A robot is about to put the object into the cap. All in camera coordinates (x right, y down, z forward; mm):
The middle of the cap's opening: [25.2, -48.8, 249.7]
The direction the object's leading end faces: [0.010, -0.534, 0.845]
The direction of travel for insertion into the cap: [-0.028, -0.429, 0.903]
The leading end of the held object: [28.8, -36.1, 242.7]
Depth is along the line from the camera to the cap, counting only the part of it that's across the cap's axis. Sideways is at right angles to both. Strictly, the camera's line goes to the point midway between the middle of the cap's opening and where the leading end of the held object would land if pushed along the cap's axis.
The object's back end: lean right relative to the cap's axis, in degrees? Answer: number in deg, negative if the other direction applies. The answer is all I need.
-5
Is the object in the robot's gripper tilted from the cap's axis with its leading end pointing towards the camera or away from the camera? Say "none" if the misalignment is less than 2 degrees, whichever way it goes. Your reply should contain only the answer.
Towards
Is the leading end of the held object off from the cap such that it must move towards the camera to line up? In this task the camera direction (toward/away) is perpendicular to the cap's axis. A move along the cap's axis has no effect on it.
Yes
